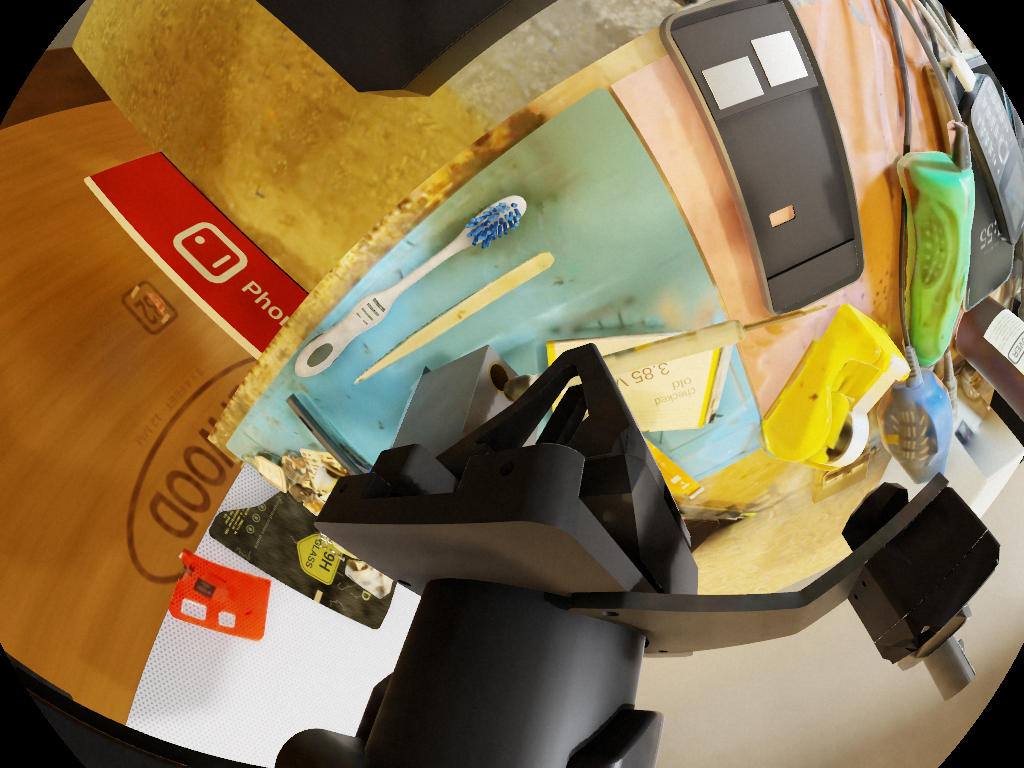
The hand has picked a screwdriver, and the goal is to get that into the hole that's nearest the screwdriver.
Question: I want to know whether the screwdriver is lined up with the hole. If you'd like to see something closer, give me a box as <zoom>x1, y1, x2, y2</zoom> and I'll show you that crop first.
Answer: <zoom>450, 330, 550, 430</zoom>
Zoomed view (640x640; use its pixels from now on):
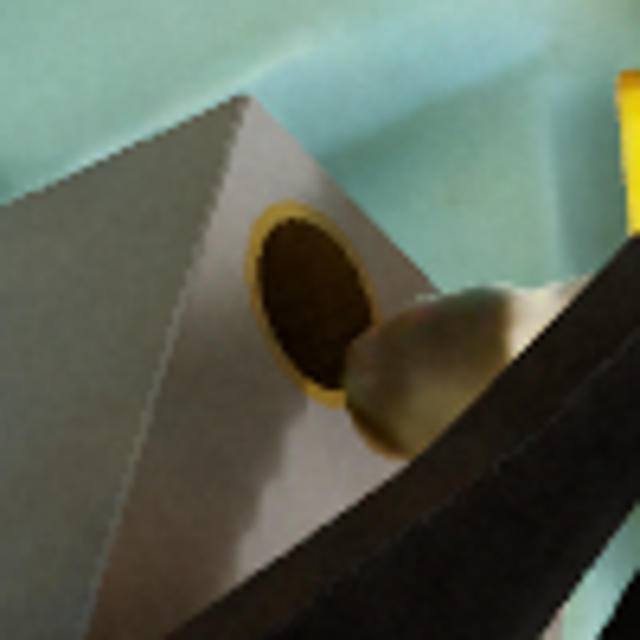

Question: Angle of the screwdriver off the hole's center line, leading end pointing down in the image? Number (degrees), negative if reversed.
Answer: -3.9

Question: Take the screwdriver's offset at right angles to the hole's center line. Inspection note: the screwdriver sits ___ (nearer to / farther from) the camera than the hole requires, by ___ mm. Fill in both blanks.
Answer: Farther from, 2 mm

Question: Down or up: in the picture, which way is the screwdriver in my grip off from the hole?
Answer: down

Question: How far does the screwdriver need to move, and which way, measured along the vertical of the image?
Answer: 8 mm toward the top
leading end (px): (382, 396)
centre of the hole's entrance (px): (317, 303)
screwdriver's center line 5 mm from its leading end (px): (441, 381)
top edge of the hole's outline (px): (285, 218)
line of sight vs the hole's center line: 55.4°
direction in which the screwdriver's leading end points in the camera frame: [-0.80, 0.22, 0.56]
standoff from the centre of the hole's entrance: 1 mm
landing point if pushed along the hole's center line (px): (374, 399)
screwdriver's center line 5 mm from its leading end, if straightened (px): (440, 376)
